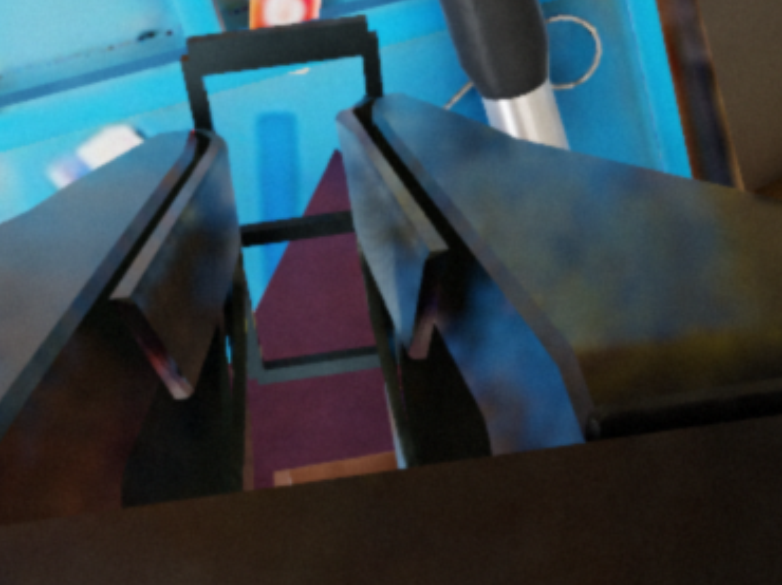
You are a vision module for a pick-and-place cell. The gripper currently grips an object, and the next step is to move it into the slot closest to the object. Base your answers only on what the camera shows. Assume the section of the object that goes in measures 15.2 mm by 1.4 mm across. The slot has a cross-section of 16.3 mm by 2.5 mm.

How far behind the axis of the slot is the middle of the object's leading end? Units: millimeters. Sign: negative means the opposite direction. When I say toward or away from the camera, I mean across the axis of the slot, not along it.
-3.7
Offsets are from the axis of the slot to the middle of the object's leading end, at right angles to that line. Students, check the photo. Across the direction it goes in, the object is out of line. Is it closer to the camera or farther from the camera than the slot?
Closer
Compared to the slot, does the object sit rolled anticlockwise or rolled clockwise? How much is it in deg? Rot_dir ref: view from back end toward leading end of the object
clockwise, 1 degree
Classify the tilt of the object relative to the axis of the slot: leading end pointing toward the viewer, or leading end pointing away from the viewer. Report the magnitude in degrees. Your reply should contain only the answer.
0 degrees
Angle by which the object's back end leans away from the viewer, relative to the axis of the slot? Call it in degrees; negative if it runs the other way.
0
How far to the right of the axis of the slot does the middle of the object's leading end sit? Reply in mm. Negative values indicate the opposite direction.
-2.7
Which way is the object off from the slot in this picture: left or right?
left
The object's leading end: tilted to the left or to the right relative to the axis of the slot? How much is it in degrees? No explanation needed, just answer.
left, 1 degree
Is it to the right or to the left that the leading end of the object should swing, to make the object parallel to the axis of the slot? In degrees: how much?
right, 1 degree
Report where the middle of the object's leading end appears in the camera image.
(330, 370)
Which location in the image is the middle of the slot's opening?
(375, 464)
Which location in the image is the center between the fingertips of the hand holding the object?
(301, 200)
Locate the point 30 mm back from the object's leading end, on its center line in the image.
(284, 60)
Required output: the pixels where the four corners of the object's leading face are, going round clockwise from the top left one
(250, 376), (408, 354), (410, 363), (250, 386)
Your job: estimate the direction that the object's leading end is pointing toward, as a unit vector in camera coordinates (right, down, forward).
[0.10, 0.93, 0.37]
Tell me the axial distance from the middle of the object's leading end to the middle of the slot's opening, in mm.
14.0 mm
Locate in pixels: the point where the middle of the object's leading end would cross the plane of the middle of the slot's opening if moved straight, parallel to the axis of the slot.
(351, 496)
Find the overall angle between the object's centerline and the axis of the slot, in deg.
1 degree
